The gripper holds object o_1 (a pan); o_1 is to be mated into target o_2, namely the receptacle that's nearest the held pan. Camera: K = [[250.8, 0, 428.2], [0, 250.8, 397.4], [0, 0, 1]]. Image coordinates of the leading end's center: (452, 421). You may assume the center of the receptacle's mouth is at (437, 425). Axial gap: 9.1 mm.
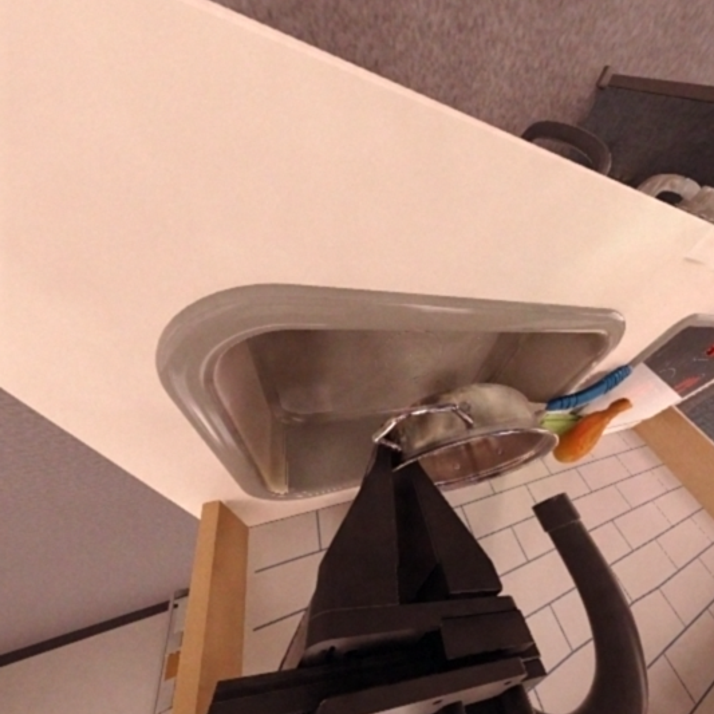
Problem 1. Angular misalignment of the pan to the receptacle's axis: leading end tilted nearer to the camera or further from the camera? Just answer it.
nearer
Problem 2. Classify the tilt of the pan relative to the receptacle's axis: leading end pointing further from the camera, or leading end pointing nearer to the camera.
nearer
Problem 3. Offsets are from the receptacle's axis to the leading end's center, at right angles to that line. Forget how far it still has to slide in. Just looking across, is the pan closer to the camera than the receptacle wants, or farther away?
closer
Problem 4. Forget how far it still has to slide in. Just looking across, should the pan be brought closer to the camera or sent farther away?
farther away
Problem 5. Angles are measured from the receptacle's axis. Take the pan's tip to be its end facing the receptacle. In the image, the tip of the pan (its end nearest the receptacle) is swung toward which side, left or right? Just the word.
right
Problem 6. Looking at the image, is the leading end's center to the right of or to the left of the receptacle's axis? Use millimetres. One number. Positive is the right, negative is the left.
10.4
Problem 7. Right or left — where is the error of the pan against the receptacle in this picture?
Right
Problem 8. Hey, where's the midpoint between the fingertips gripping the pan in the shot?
(389, 434)
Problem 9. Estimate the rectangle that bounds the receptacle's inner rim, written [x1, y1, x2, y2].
[161, 325, 628, 505]
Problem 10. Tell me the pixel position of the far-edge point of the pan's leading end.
(460, 442)
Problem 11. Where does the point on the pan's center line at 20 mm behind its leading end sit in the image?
(461, 451)
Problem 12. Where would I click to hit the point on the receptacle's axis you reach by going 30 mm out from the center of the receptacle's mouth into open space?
(453, 464)
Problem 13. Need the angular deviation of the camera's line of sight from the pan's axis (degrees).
66.6
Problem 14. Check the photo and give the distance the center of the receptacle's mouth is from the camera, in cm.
17.6 cm
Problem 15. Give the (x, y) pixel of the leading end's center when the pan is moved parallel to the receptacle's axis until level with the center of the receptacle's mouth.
(447, 409)
